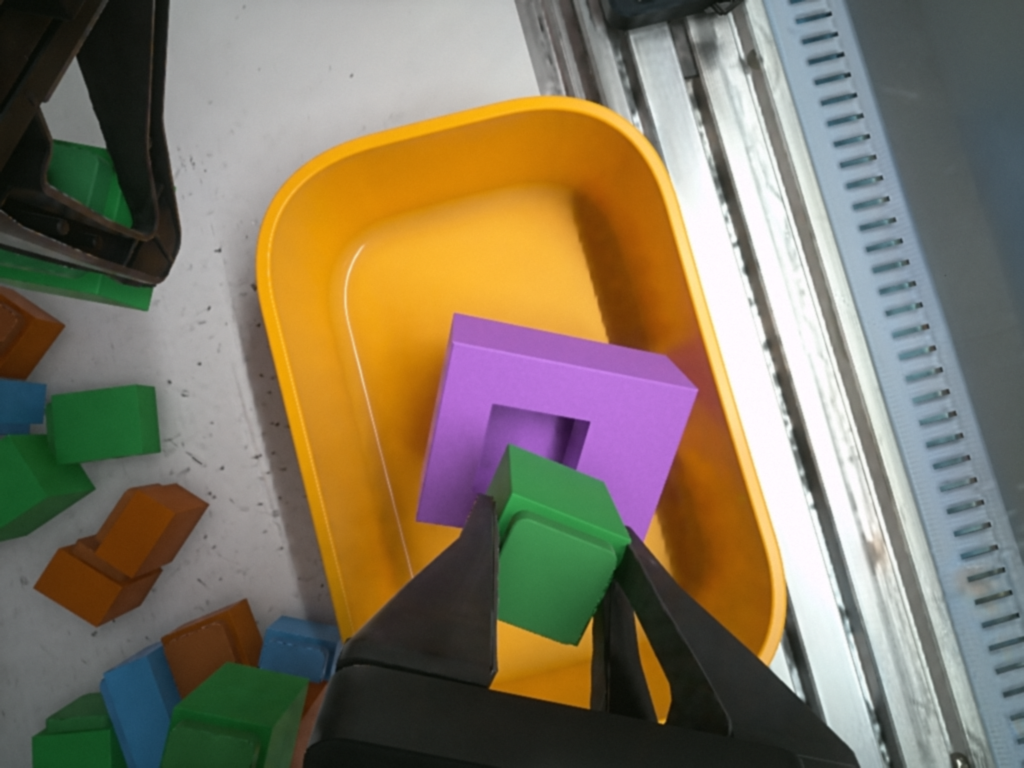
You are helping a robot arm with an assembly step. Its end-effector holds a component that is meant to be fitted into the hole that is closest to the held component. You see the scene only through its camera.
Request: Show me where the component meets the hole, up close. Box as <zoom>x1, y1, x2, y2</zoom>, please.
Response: <zoom>360, 330, 710, 680</zoom>
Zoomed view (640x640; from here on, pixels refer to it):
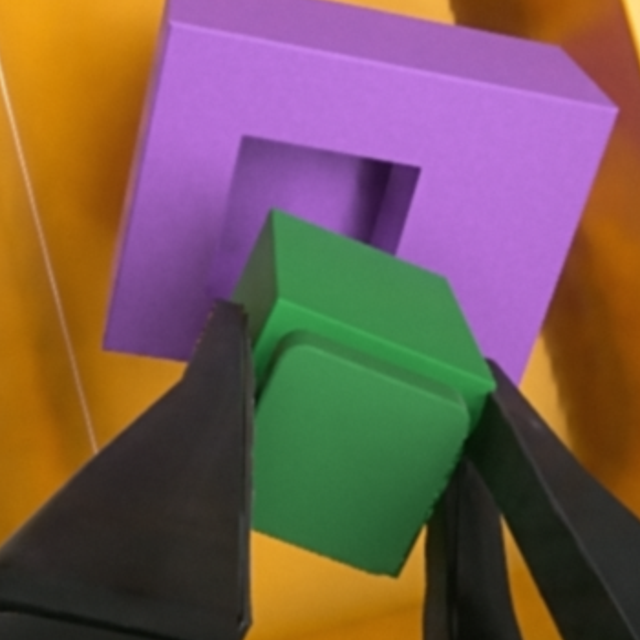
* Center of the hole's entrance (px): [311, 232]
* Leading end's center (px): [321, 325]
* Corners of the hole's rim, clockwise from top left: [242, 134], [422, 167], [375, 323], [203, 295]
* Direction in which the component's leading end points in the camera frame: [-0.03, -0.22, 0.98]
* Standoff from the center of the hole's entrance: 26.8 mm
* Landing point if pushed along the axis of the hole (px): [305, 247]
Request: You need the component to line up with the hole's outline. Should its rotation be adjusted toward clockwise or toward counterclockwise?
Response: It should be adjusted toward counterclockwise.
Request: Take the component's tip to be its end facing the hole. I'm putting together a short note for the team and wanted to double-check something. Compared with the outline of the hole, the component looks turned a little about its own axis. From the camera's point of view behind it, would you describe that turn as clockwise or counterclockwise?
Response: Clockwise
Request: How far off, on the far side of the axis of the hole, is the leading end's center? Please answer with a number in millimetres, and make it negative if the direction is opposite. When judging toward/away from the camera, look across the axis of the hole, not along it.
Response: 2.8
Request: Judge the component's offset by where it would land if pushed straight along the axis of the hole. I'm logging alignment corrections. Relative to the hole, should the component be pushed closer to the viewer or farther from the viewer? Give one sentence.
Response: It should be pushed closer to the viewer.
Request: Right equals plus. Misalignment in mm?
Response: -1.6 mm
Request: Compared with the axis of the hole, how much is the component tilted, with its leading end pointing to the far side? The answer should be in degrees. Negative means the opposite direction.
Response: 9
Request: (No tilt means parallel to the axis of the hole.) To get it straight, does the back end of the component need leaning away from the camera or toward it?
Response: Away from the camera
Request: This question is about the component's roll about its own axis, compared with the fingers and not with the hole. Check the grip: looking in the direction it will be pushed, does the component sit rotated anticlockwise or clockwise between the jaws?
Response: It sits rotated clockwise between the jaws.
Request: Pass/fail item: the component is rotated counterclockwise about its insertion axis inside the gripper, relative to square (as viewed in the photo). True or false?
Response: False
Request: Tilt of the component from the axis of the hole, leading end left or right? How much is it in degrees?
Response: Right, 1°
